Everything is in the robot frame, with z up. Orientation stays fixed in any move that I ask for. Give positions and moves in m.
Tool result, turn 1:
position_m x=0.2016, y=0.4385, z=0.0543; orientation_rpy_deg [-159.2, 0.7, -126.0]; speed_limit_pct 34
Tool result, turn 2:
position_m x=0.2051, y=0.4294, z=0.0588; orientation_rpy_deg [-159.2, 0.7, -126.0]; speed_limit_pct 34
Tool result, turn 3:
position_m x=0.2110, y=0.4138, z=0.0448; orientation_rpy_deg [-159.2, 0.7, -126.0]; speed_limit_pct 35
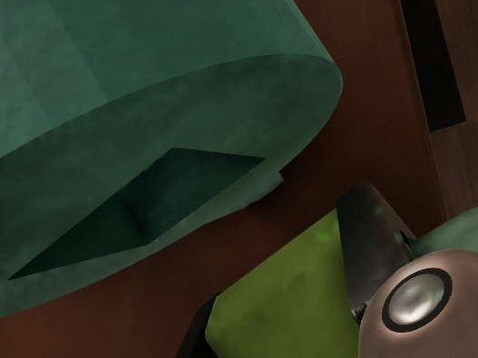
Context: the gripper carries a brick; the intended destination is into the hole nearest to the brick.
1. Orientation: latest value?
[-159.2, 0.7, -126.0]
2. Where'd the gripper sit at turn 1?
x=0.2016, y=0.4385, z=0.0543
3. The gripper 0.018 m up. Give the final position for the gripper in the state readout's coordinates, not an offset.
x=0.2110, y=0.4138, z=0.0628
